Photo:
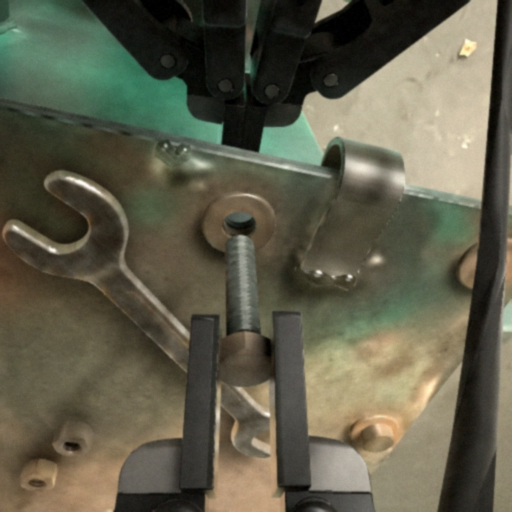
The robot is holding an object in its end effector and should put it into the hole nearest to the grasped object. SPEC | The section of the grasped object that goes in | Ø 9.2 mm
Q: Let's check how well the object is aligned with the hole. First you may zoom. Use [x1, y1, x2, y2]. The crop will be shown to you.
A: [160, 160, 320, 320]
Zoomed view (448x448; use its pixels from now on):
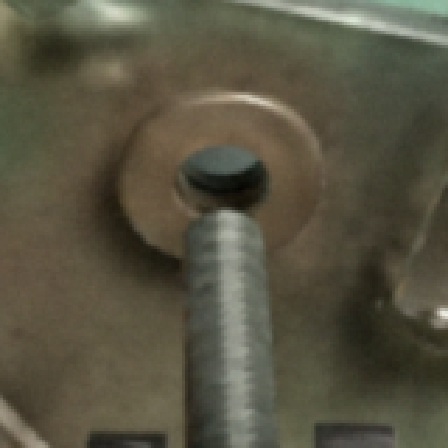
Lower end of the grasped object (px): x=222, y=236
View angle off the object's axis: 41 degrees

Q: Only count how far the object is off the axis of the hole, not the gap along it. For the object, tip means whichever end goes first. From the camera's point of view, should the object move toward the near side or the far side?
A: Toward the near side.

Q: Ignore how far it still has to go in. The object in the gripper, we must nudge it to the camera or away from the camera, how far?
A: To the camera, 1.8 mm.

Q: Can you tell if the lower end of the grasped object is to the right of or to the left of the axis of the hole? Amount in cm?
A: Left, 0.04 cm

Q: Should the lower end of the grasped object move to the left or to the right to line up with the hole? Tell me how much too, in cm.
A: Right, 0.04 cm
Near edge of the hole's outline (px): x=218, y=144
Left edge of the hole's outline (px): x=172, y=189

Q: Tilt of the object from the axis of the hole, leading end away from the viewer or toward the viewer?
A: Toward
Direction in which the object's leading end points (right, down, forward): [-0.05, -0.68, 0.73]
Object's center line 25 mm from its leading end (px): x=230, y=405
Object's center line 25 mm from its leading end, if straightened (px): x=235, y=389
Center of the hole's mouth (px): x=221, y=185
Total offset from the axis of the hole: 0.18 cm
